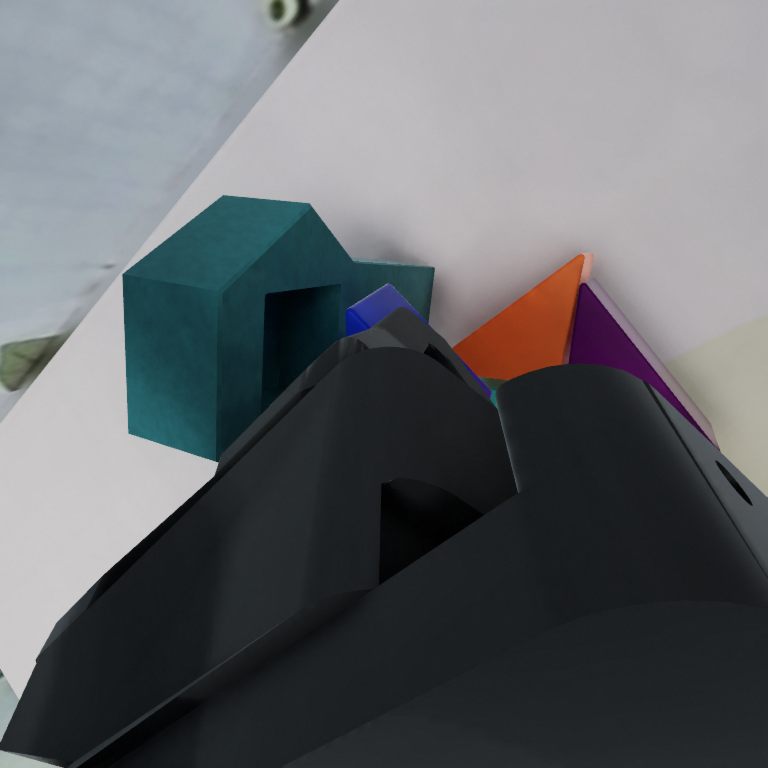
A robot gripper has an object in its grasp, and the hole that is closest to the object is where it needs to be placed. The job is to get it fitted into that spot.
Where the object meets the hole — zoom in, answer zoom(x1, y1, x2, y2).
zoom(100, 80, 520, 500)
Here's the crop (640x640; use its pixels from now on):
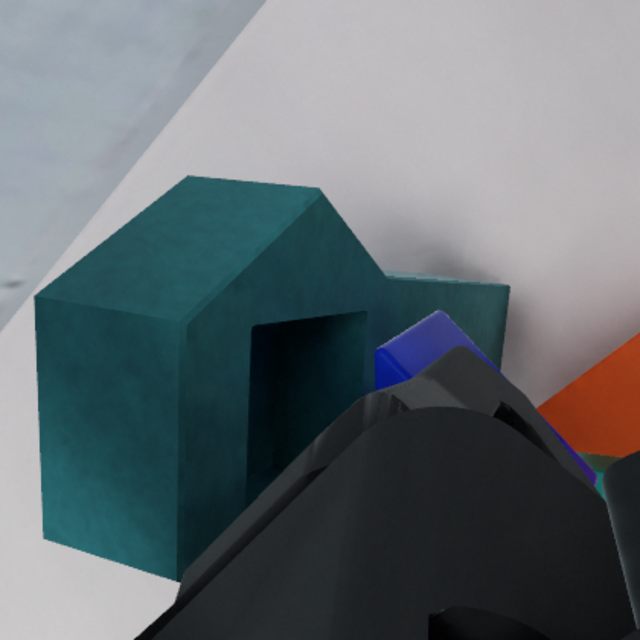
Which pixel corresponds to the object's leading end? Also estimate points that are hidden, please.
x=409, y=417
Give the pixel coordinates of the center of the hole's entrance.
x=310, y=417
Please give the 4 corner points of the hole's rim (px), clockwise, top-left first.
x=251, y=325, x=367, y=310, x=355, y=486, x=244, y=541
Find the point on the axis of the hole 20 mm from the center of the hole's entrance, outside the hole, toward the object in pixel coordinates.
x=436, y=444
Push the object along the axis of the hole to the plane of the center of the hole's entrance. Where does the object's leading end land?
x=349, y=405
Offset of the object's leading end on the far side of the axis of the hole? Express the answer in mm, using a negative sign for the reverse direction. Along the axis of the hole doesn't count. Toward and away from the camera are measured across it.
+10.8
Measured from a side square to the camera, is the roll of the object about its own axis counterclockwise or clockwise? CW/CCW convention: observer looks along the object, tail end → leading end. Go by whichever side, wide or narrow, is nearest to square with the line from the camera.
counterclockwise
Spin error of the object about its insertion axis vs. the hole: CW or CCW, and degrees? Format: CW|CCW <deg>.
CCW 6
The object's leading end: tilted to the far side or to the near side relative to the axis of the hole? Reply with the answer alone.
near side
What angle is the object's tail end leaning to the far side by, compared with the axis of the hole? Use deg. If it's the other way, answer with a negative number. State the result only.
+6
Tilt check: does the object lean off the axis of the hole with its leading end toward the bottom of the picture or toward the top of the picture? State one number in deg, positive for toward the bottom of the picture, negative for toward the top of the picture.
+7
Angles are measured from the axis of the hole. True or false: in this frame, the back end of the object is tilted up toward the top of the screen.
True
